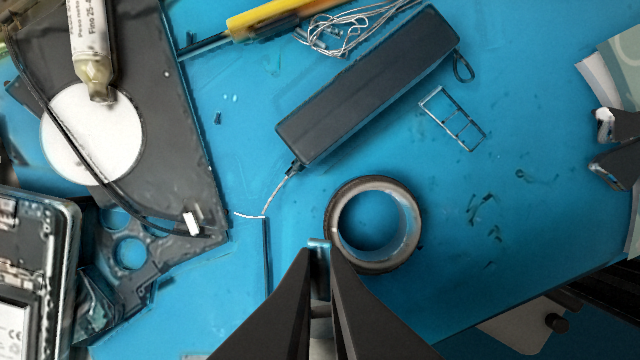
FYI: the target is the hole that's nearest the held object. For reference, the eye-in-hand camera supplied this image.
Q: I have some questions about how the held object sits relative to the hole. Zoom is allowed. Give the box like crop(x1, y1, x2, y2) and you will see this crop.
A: crop(260, 230, 380, 350)
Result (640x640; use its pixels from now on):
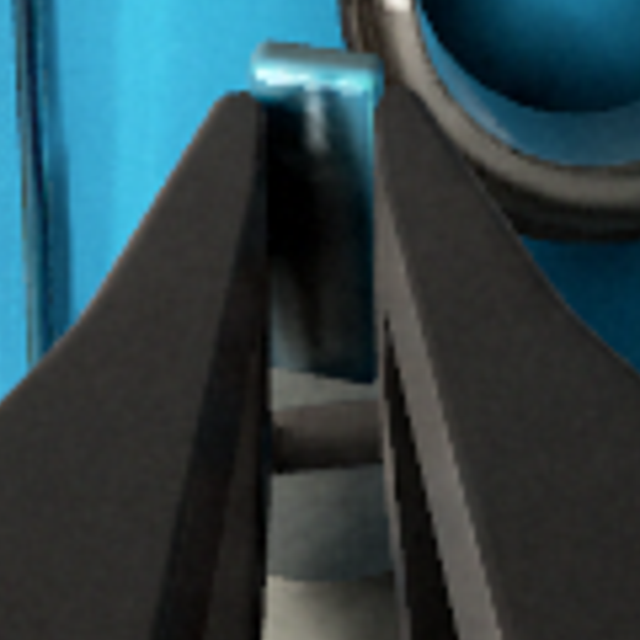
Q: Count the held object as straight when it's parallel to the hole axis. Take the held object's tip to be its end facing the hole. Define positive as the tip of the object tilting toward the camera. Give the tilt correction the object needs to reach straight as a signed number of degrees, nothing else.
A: 4
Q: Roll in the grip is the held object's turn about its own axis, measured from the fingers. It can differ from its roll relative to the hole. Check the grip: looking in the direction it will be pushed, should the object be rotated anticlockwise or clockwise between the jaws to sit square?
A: It should be rotated anticlockwise between the jaws.
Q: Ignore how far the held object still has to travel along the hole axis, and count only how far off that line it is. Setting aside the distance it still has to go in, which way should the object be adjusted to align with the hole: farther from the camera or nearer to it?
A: Nearer
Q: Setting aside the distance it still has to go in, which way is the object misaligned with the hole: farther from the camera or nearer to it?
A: Farther
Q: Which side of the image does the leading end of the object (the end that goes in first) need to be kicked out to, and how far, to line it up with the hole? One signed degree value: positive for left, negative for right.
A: -5°
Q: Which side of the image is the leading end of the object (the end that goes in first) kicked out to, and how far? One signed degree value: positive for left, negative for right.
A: 5°
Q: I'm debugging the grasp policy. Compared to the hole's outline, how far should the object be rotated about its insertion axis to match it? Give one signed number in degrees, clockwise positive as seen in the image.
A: -17°
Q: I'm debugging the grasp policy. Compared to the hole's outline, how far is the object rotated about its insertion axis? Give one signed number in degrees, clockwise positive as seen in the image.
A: 17°
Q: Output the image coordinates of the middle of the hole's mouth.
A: x=334, y=435
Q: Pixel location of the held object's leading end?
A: x=324, y=361
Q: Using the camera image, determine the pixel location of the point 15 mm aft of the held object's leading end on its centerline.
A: x=320, y=214
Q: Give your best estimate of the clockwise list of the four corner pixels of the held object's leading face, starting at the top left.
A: x=273, y=331, x=388, y=352, x=377, y=394, x=259, y=371
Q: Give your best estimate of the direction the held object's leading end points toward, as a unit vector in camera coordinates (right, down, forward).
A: [0.02, 0.90, 0.45]
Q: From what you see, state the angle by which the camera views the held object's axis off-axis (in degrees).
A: 42
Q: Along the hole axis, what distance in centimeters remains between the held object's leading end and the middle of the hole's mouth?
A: 0.55 cm
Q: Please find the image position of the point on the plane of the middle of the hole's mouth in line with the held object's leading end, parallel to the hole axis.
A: x=332, y=414
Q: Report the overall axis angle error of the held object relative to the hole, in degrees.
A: 6
